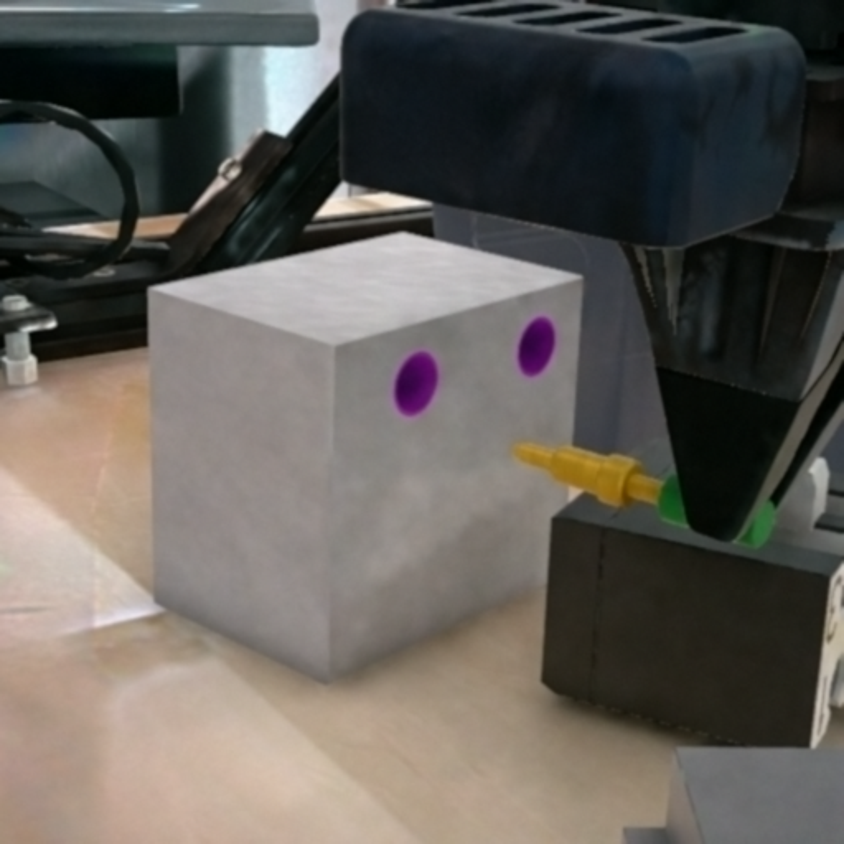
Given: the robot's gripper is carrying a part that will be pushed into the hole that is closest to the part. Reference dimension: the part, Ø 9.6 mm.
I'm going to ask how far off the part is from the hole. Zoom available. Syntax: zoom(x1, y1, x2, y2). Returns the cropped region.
zoom(240, 180, 680, 620)
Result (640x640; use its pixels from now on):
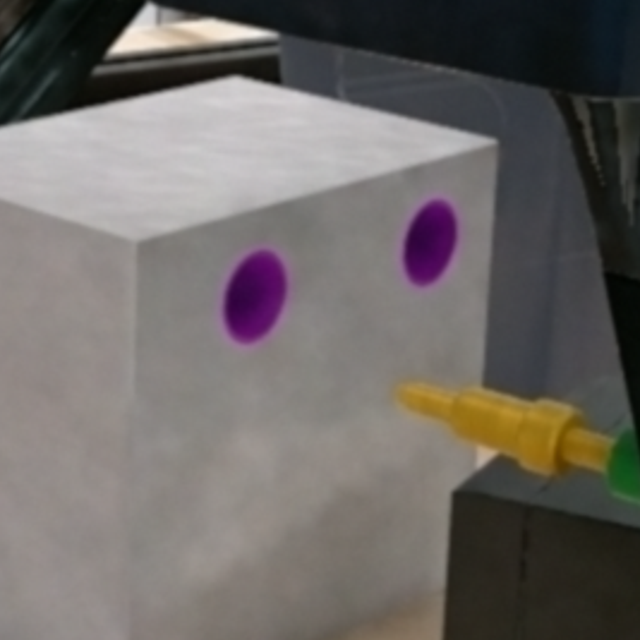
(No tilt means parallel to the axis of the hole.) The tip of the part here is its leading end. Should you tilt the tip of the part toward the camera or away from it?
away
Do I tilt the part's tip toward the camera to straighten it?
No.
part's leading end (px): (397, 392)
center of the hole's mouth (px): (255, 297)
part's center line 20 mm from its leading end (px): (519, 428)
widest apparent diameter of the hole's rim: 85 px
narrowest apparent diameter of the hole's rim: 54 px
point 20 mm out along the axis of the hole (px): (360, 330)
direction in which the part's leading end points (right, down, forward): [-0.79, -0.24, 0.56]
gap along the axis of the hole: 0.0286 m
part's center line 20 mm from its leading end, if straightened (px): (512, 430)
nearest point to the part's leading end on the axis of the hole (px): (407, 345)
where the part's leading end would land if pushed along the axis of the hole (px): (246, 342)
